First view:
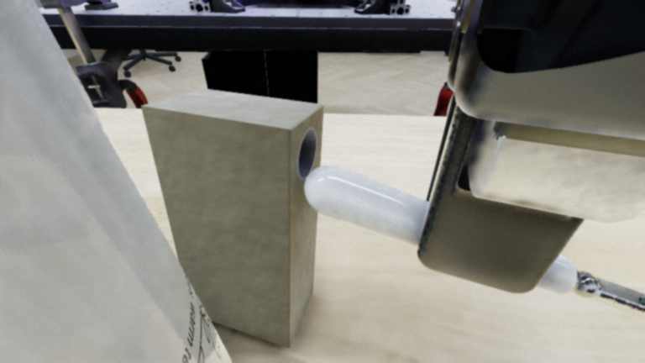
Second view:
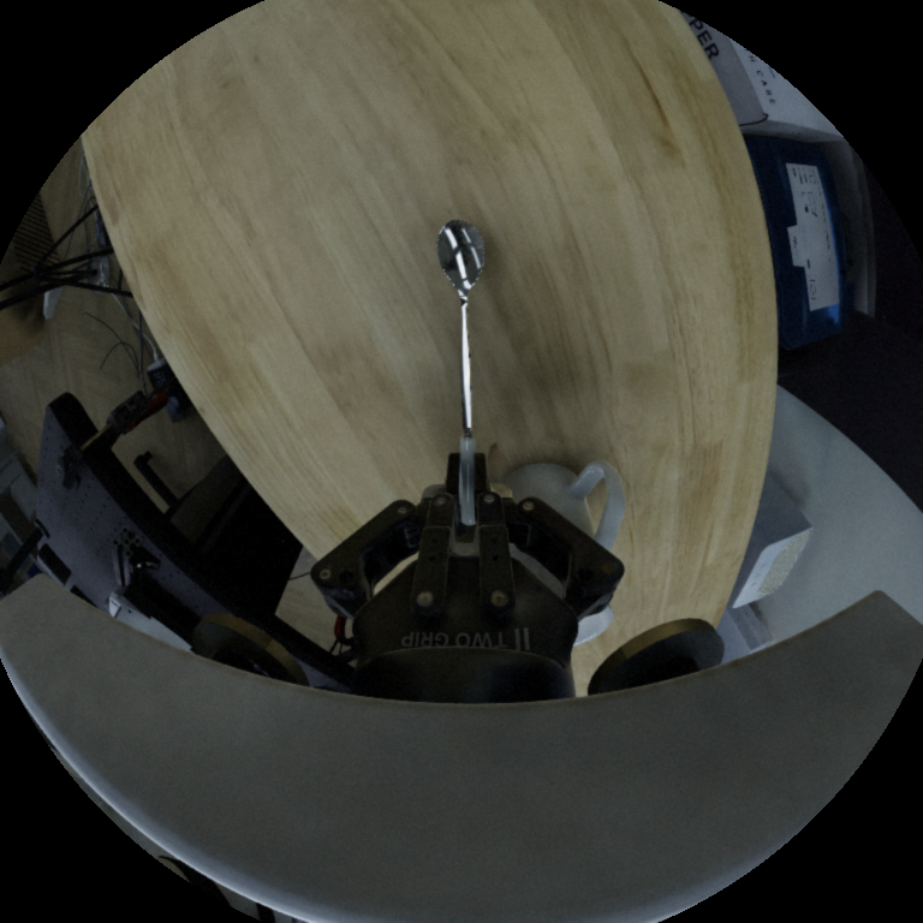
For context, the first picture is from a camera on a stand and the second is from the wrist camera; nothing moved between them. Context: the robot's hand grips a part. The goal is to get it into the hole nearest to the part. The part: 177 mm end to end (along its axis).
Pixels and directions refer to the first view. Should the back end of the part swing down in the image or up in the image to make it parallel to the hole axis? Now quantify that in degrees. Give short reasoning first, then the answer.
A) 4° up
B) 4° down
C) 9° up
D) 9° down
Leading end at [306, 180]
50 mm back along its center line: [511, 256]
If it were straight, that would be at [522, 223]
The difference has a component of 33.9 px down in the image
At about 4.55 px/mm, that's 33.9 / 4.55 = 7.5 mm
Its back end leans asin(7.5 / 50) = 9° that way, so its leading end points up in the image
Answer: C
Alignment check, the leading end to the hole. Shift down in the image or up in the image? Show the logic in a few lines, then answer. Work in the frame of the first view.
Leading end at [306, 180], hole at [307, 154]
Gap along the axis ≈ 2.8 mm
Pushed straight in, it lands at [296, 178]
Its miss has a component of 26.1 px down in the image
Scale that way ≈ 3.7 px/mm
Offset = 26.1 / 3.7 = 7.1 mm
Answer: Up
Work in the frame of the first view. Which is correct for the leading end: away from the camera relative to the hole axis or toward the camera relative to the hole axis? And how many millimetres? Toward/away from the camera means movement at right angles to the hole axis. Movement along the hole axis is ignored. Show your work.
The first view: leading end at [306, 180], hole at [307, 154]
The second view: leading end at [469, 523], hole at [456, 530]
Let g be the gap along the axis, d the offset away from the first view's camera, and s the offset downward in the first view
s ≈ 7.1 mm
In the first view it looks 0.8 mm out along the axis: 0.95 g + 0.3 d - 0.01 s = 0.8
In the second view it looks 9.2 mm across the axis (right is positive): -0.72 d + 0.7 s = 9.2
Solving: g = 2.8 mm, d = -5.9 mm
Answer: Toward, 5.9 mm
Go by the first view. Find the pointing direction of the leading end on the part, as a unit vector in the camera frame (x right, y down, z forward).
[-0.92, -0.33, 0.22]
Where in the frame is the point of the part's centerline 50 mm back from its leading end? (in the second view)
[468, 454]
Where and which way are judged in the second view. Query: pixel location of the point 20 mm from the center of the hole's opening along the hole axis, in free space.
[452, 507]
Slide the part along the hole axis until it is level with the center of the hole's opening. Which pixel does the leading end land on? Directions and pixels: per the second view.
[469, 526]
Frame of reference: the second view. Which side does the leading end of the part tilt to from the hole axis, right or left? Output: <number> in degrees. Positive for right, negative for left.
-6
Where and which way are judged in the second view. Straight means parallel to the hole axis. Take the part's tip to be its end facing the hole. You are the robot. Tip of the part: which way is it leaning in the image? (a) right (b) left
b
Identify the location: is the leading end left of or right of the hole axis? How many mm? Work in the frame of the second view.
Right, 9.2 mm
